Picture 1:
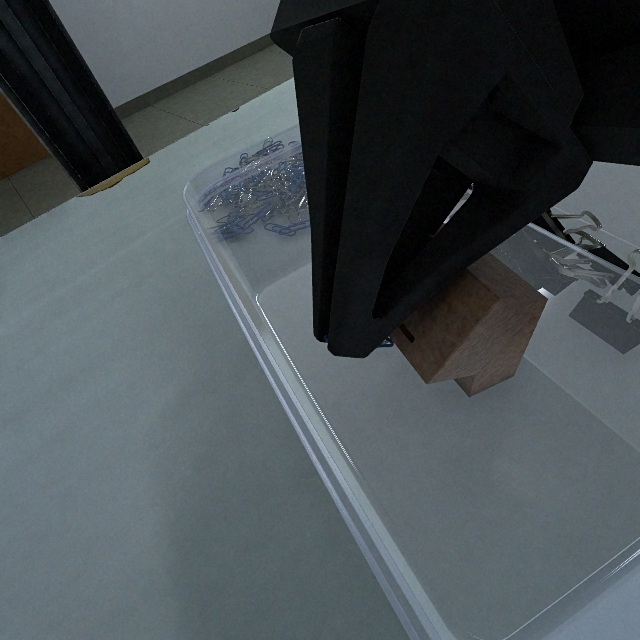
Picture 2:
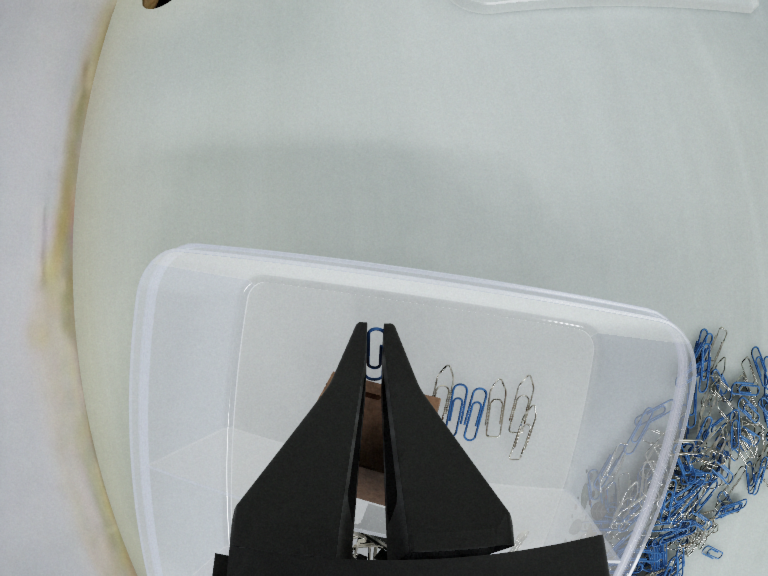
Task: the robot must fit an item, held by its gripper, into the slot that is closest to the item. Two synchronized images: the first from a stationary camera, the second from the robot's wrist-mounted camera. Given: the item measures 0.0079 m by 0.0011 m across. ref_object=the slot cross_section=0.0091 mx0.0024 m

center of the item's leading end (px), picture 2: [373, 380]
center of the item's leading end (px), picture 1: [390, 340]
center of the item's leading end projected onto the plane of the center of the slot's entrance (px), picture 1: [399, 339]
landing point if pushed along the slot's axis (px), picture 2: [373, 387]
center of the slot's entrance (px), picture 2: [369, 395]
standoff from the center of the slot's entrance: 4 mm
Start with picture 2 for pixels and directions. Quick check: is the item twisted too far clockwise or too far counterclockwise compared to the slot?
counterclockwise
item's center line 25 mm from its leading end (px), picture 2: [375, 334]
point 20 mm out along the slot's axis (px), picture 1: [362, 335]
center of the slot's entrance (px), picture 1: [406, 332]
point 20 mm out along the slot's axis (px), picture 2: [370, 358]
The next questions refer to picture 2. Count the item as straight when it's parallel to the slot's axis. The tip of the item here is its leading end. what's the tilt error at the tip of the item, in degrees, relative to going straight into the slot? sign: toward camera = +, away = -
-4°
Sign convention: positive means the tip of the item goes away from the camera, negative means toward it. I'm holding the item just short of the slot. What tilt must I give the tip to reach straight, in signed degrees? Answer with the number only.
-4
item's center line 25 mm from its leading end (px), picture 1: [334, 341]
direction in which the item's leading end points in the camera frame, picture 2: [-0.04, 0.78, 0.63]
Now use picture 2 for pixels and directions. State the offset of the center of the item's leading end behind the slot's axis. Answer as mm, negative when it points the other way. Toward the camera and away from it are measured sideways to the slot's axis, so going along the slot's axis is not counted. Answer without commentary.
4
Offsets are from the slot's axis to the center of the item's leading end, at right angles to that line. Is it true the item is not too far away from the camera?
No
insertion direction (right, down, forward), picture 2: [-0.05, 0.82, 0.57]
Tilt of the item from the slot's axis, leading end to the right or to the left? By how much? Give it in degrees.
0°
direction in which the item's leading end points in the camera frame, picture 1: [0.80, 0.03, 0.60]
